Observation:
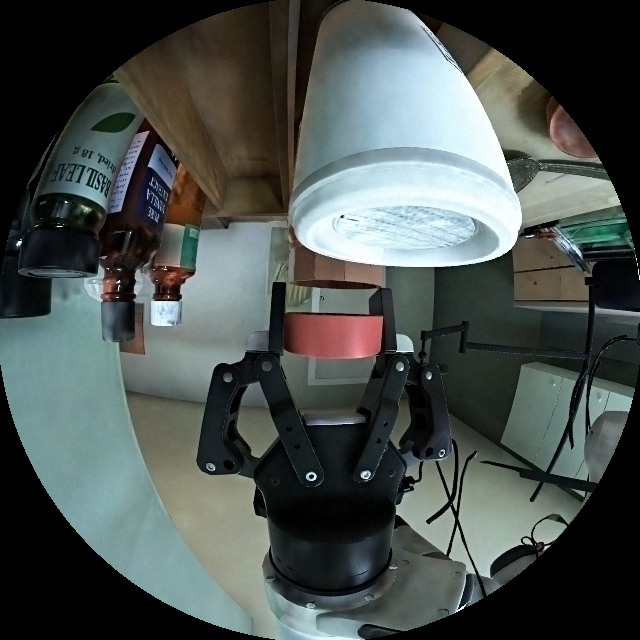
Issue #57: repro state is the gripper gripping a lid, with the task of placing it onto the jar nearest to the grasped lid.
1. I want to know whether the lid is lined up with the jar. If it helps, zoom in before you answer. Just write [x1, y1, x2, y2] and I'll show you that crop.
[240, 250, 410, 420]
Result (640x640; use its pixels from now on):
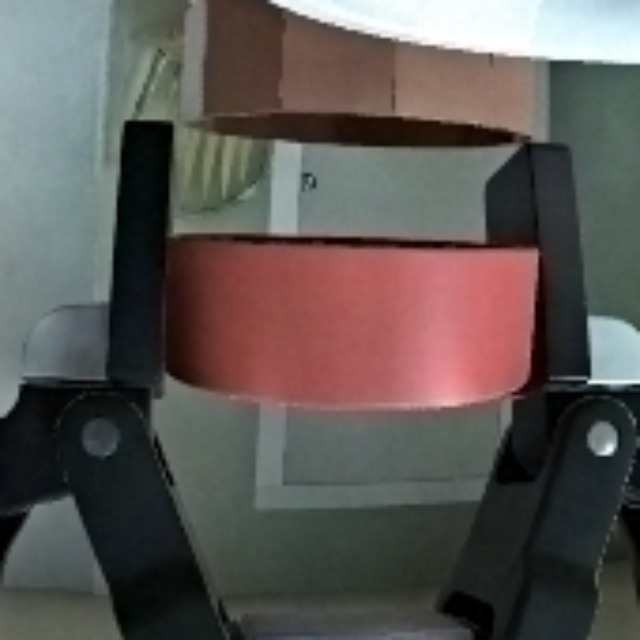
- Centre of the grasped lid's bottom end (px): (347, 240)
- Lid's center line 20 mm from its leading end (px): (343, 373)
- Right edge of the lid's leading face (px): (535, 246)
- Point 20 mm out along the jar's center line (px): (350, 273)
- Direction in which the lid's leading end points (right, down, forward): [0.03, -1.00, -0.05]
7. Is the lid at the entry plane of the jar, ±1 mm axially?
No
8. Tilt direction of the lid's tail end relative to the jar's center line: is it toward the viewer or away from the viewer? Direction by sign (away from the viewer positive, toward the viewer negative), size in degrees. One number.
-0.9
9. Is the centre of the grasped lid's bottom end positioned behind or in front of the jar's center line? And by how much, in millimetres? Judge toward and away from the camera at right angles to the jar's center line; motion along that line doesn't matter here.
Can't tell exactly from this view: somewhere between 13 mm in front and 11 mm behind. A closer look or another angle would help.
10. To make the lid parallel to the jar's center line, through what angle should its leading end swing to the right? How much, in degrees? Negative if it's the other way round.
0.9
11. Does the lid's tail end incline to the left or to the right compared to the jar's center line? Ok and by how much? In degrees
Right, 0.9°
